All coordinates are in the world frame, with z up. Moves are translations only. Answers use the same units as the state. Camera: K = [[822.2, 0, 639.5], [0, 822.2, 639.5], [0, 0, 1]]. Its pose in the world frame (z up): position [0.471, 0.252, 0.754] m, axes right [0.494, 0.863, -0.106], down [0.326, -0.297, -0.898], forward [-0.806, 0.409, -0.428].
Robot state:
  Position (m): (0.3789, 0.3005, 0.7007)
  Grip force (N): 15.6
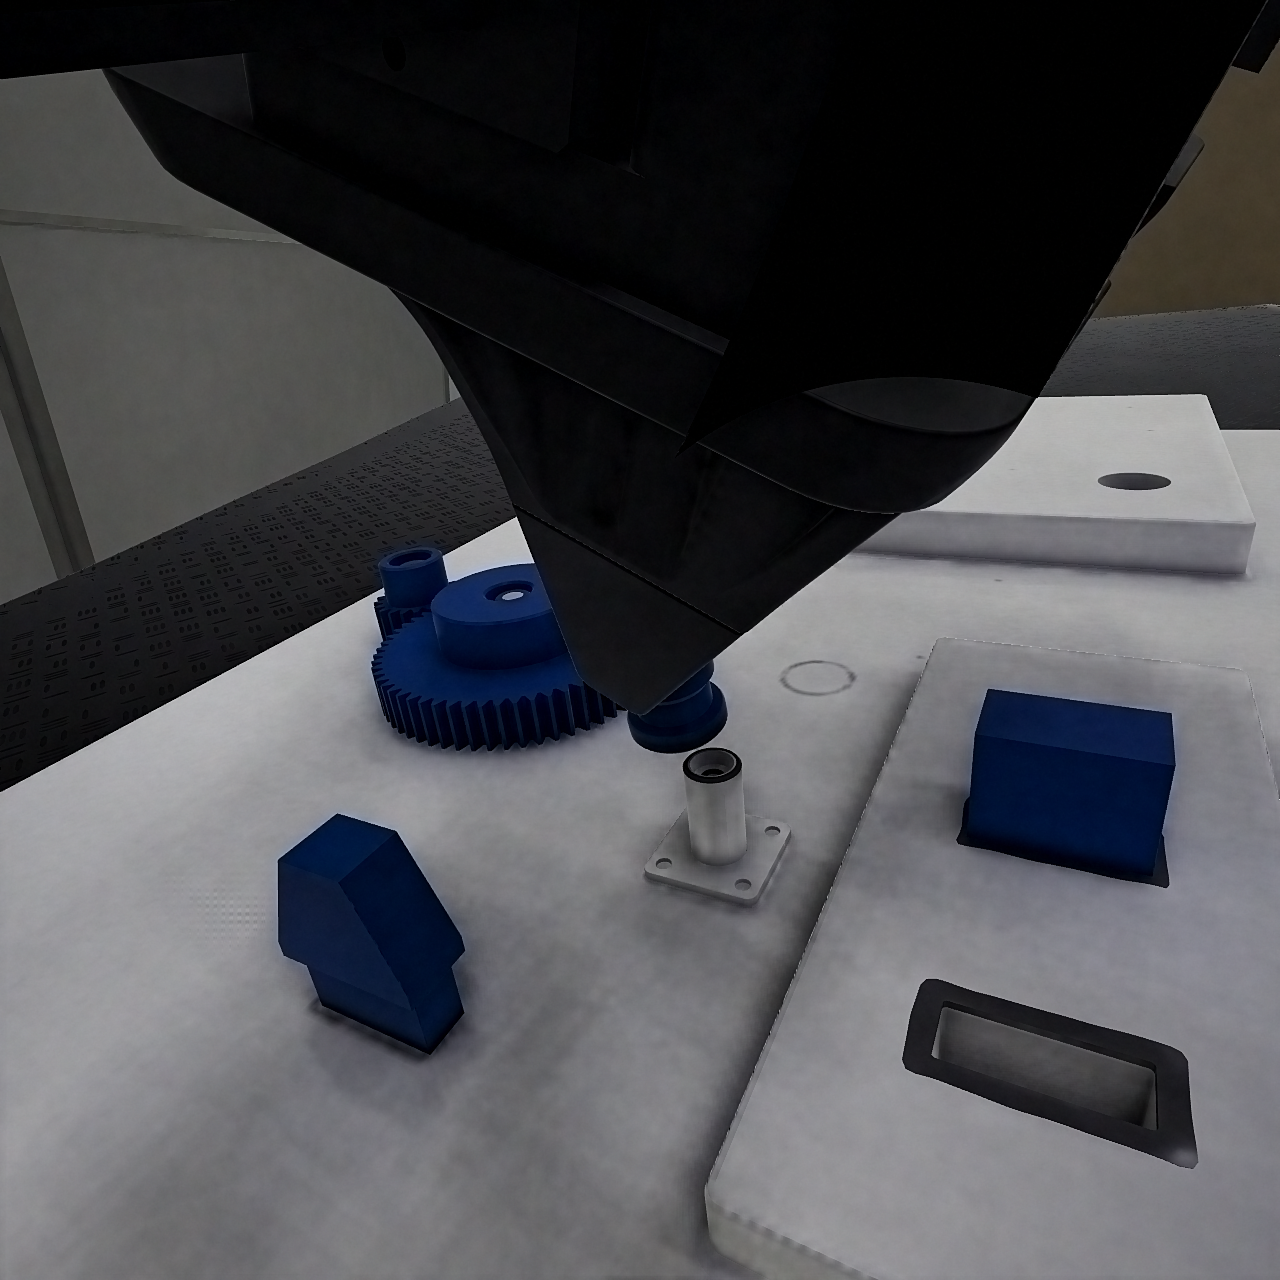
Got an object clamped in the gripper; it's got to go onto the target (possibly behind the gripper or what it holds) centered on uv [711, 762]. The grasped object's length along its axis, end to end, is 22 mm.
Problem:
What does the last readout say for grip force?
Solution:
15.6 N

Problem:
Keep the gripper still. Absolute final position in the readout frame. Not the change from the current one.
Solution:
(0.3789, 0.3005, 0.7007)

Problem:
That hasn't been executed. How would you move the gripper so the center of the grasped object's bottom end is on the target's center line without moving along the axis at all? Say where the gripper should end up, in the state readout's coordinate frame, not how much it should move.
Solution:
(0.3873, 0.3005, 0.7007)
